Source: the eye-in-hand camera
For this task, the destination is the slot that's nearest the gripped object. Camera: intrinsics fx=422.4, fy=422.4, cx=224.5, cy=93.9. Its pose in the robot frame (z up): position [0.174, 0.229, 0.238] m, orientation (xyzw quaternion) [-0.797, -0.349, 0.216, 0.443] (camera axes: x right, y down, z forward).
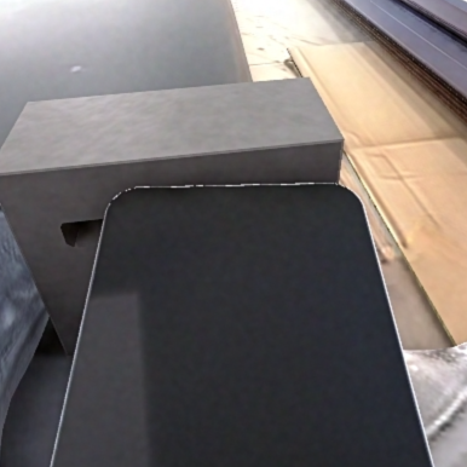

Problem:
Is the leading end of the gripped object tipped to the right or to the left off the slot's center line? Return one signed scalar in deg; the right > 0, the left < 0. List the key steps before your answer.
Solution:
Leading end at [233, 190]
50 mm back along its center line: [238, 385]
If it were straight, that would be at [262, 362]
The difference has a component of 23.3 px to the left
At about 4.68 px/mm, that's 23.3 / 4.68 = 5.0 mm
Its back end leans asin(5.0 / 50) = 6° that way, so its leading end points to the right
Answer: +6
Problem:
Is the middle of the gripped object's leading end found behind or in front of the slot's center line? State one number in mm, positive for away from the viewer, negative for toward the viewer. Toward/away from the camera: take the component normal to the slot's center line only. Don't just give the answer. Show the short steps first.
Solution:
Leading end at [233, 190], slot at [181, 223]
Gap along the axis ≈ 4.0 mm
Pushed straight in, it lands at [232, 181]
Its miss has a component of 36.2 px toward the viewer
Scale that way ≈ 2.25 px/mm
Offset = 36.2 / 2.25 = 16.1 mm
Answer: -16.1
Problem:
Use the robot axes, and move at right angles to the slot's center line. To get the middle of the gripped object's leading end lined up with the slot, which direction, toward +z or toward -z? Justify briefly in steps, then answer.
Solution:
Move to the right ≈ -17.3 mm, along [0.59, 0.81, 0.00]
Move away from the viewer ≈ 16.1 mm, along [0.00, 0.00, -1.00]
z: -17.3 × 0.0 + 16.1 × -1.0 = -16.1 mm
Answer: -z
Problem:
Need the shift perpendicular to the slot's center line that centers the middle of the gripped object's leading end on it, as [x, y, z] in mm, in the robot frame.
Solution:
[-10.1, -14.0, -16.1]
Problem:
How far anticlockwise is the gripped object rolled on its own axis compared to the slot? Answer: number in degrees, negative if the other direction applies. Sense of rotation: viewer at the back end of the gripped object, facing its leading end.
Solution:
0
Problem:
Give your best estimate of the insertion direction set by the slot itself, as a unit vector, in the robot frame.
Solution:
[-0.81, 0.59, 0.00]
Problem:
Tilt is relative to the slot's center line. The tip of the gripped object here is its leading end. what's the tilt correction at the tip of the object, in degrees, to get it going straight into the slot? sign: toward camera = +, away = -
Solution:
-14°
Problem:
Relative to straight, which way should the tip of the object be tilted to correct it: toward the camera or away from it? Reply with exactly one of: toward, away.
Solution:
away
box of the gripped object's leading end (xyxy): [122, 180, 345, 200]
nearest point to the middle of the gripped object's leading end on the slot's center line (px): [182, 232]
